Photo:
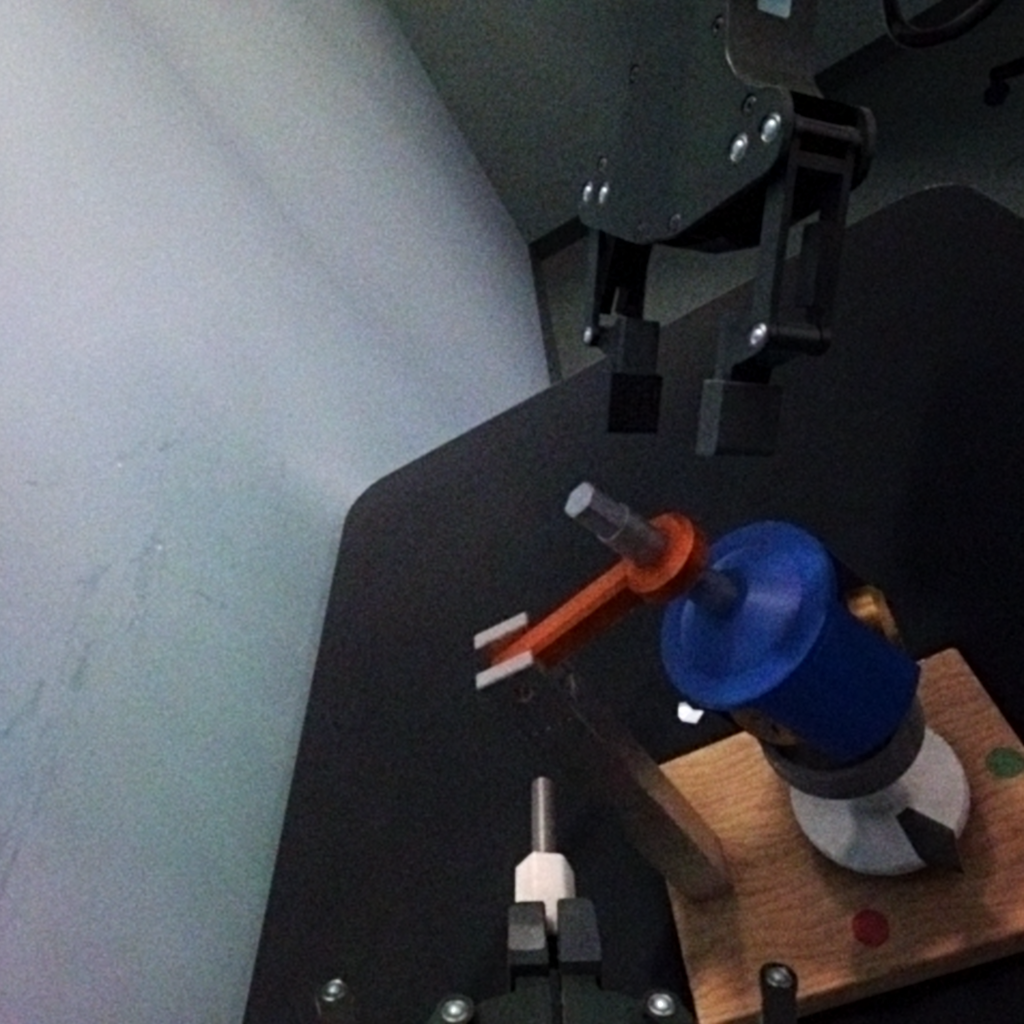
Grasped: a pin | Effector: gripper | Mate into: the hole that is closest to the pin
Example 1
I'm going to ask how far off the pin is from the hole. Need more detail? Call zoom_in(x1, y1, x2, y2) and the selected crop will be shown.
zoom_in(370, 630, 620, 880)
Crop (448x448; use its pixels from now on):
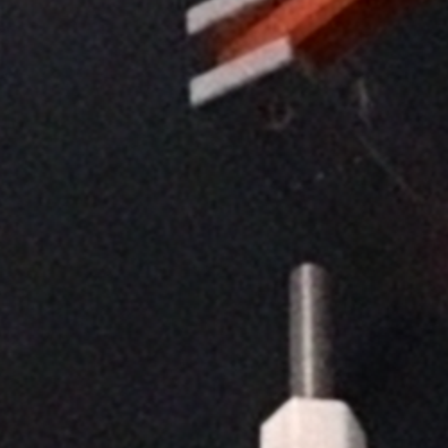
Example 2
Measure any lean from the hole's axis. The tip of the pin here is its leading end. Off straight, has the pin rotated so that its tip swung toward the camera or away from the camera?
Away from the camera
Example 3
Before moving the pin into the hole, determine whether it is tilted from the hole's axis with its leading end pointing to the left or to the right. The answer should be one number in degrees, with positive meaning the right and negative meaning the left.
+4
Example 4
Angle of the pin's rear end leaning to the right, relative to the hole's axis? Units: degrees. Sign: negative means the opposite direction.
-4
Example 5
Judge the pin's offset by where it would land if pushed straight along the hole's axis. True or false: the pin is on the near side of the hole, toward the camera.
False
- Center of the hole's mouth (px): (270, 114)
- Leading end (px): (309, 274)
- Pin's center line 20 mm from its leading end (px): (312, 380)
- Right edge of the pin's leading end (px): (329, 273)
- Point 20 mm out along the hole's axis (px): (279, 213)
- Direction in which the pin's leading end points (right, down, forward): [0.02, -0.46, 0.89]
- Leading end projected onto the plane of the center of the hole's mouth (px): (293, 119)
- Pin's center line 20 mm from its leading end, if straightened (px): (322, 395)
